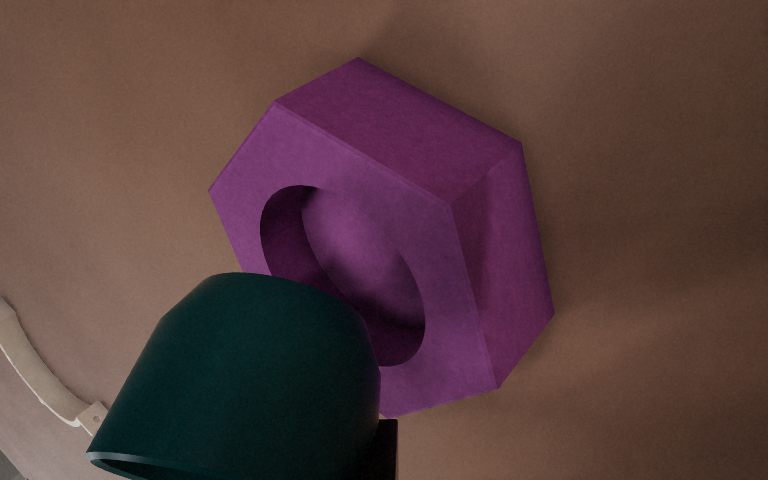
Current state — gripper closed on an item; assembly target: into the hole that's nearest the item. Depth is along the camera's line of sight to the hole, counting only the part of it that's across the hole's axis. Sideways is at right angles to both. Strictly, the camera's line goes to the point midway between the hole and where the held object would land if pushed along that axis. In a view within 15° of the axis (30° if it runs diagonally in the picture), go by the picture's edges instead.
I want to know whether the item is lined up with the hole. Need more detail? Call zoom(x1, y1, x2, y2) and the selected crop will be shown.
zoom(20, 20, 480, 480)
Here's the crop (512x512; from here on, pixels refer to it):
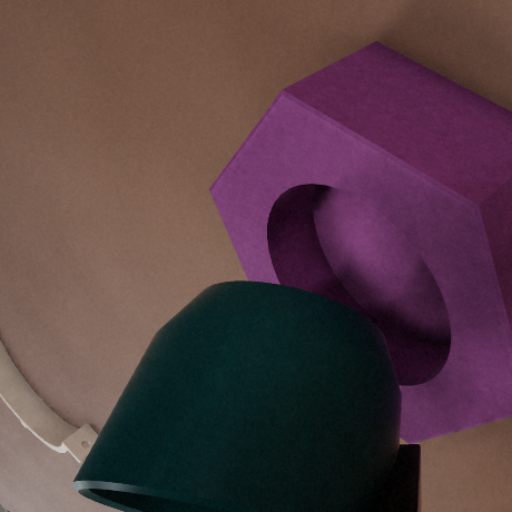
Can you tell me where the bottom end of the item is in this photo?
(292, 325)
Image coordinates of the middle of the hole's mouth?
(352, 290)
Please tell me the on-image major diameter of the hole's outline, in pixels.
238 px
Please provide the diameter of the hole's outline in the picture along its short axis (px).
132 px
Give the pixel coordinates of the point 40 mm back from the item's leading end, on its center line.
(242, 503)
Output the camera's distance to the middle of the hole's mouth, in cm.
17.9 cm
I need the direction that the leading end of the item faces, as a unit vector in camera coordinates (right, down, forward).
[0.19, -0.86, 0.47]
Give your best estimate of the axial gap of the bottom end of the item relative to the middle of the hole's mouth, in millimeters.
18.2 mm
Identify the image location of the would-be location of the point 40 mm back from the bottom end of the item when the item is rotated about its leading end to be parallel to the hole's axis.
(150, 440)
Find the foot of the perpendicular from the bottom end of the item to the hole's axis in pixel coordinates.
(301, 332)
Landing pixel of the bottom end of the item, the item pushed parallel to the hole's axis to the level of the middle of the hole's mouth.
(344, 283)
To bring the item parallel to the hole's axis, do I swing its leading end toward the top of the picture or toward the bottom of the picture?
down
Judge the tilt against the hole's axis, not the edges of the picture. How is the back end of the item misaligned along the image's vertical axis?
Tilted down
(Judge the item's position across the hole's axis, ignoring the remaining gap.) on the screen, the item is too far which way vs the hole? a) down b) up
b
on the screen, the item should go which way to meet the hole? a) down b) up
a
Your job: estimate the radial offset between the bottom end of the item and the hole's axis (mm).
2.8 mm
